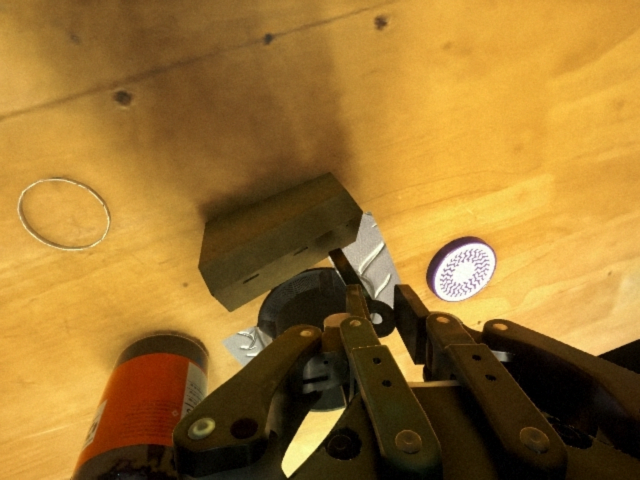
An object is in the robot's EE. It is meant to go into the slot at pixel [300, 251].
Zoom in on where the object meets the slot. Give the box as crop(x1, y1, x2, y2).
crop(270, 210, 380, 320)
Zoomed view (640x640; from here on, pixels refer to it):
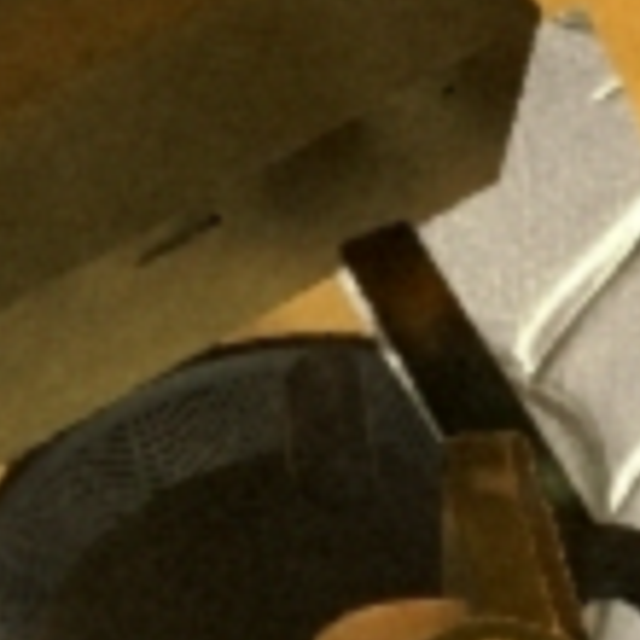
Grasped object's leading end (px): [371, 231]
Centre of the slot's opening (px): [180, 238]
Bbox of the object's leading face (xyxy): [336, 215, 407, 248]
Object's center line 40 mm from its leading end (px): [574, 558]
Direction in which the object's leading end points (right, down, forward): [-0.43, -0.72, 0.54]
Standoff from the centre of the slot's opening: 10 mm
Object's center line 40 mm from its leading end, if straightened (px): [600, 566]
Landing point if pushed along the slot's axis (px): [321, 158]

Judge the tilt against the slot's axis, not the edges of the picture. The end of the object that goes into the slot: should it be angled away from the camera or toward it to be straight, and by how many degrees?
Toward the camera, 12°

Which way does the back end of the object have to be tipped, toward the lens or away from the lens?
Away from the lens

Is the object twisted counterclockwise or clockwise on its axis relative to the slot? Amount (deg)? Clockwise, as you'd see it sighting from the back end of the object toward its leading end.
Can't tell exactly from this view: probably between 19° clockwise and 14° counterclockwise. A closer look or another angle would help.
